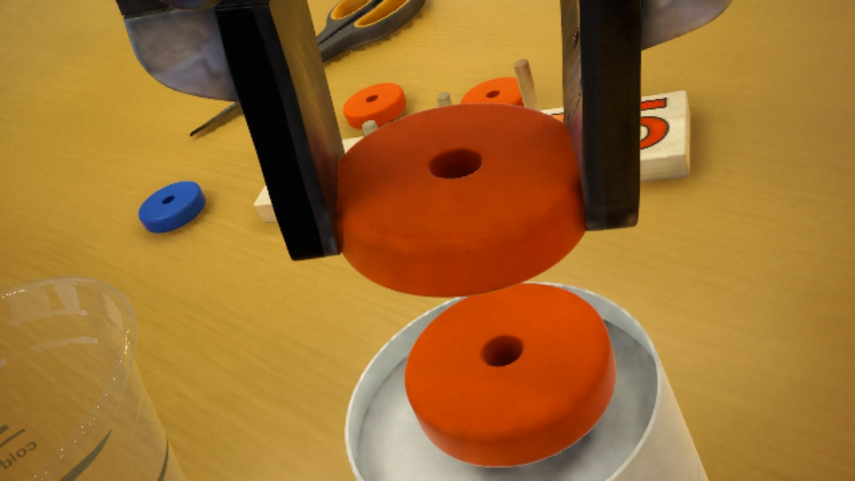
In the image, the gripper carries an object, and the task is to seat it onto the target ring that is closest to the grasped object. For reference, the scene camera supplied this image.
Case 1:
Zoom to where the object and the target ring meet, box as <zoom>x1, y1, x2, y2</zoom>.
<zoom>290, 1, 770, 481</zoom>
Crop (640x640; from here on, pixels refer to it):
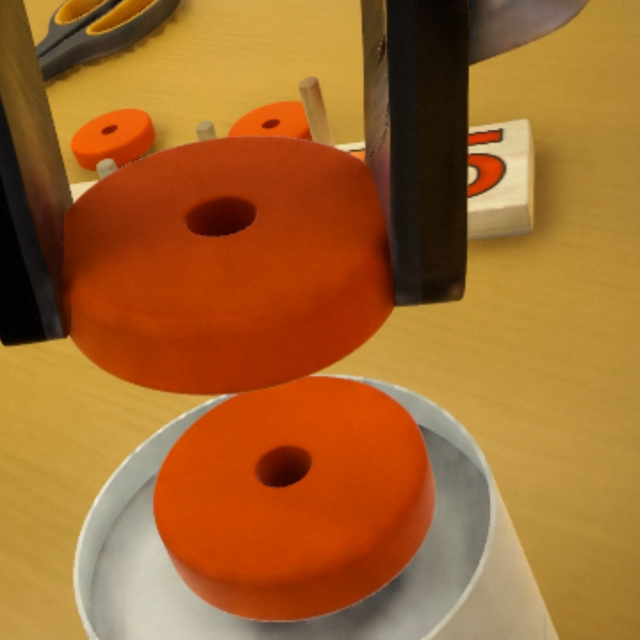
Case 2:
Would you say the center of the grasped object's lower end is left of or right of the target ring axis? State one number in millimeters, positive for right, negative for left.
1.4
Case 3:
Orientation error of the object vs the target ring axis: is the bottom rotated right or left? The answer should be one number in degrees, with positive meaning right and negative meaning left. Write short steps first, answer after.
Bottom at x=232, y=291
10 mm back along its center line: x=220, y=214
If it were straight, that would be at x=205, y=217
The difference has a component of 14.8 px right
At about 9.49 px/mm, that's 14.8 / 9.49 = 1.6 mm
Its top leans asin(1.6 / 10) = 9° that way, so its bottom points left
=> -9
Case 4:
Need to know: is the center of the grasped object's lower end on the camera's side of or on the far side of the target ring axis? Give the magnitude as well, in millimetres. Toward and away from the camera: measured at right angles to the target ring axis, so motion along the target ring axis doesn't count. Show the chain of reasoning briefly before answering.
Bottom at x=232, y=291, target ring at x=282, y=464
Gap along the axis ≈ 34.4 mm
Pushed straight on, it lands at x=307, y=502
Its miss has a component of 43.3 px towards the camera
Scale that way ≈ 5.41 px/mm
Offset = 43.3 / 5.41 = 8.0 mm
=> Camera's side, 8.0 mm
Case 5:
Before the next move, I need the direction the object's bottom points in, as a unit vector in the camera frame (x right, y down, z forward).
[0.15, 0.80, 0.59]
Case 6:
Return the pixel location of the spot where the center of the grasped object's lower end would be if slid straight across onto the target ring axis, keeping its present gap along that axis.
x=207, y=259
